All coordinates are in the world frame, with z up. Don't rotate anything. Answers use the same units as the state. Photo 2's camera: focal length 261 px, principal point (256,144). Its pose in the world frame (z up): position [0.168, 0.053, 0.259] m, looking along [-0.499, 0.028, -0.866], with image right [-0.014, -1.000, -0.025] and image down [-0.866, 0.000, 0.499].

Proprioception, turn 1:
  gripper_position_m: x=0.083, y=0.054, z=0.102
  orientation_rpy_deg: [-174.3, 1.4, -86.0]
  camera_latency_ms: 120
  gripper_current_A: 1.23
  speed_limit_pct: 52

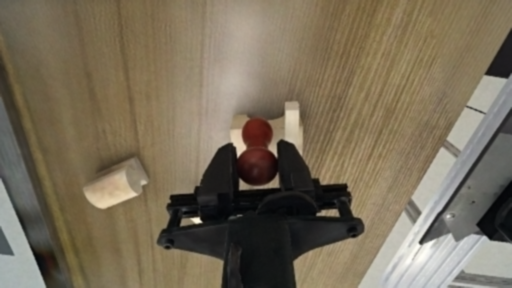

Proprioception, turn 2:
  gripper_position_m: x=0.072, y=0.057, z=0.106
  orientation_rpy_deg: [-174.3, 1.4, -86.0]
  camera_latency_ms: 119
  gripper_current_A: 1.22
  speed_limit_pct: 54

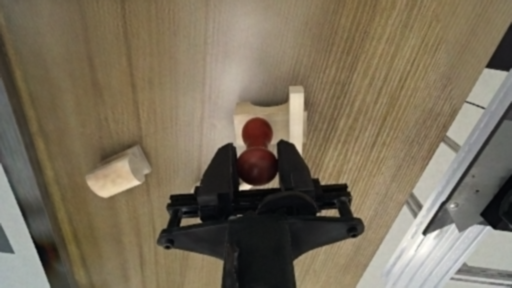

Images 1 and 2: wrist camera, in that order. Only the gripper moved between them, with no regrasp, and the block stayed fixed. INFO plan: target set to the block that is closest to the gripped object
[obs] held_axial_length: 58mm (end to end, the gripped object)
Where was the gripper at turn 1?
x=0.083, y=0.054, z=0.102

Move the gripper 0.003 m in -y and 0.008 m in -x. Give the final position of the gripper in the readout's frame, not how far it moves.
x=0.064, y=0.054, z=0.106
